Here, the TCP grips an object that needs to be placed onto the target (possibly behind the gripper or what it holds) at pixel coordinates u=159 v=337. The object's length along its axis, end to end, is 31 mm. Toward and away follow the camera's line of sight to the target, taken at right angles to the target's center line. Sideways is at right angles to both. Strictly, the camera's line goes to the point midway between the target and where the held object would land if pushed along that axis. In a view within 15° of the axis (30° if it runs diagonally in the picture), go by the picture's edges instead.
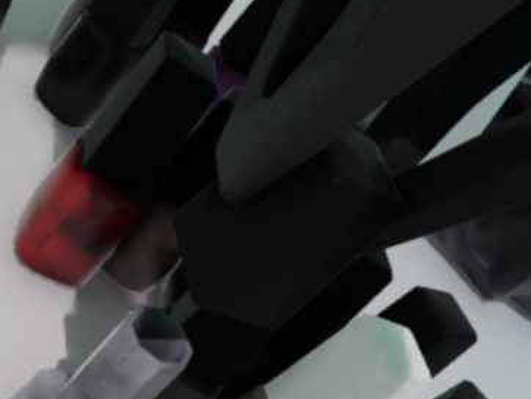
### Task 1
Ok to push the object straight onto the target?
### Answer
Not yet. Tilt the object's top 4.5° left, pivoting on its bottom. Then slide it straight on.
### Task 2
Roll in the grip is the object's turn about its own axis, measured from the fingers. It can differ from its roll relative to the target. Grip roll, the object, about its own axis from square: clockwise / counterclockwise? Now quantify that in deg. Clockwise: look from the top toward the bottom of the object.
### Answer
14.9° counterclockwise
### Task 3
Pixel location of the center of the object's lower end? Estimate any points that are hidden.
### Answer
(224, 272)
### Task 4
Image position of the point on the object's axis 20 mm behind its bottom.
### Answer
(306, 201)
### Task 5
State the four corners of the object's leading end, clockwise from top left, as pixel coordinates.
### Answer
(170, 212), (252, 244), (278, 331), (192, 305)
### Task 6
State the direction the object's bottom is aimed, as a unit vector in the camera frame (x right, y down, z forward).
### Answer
[-0.61, 0.52, 0.59]
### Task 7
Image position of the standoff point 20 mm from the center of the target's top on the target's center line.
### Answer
(223, 270)
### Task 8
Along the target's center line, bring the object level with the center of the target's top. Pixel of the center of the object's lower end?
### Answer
(160, 339)
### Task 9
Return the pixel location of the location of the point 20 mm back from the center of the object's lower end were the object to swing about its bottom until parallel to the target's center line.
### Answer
(300, 193)
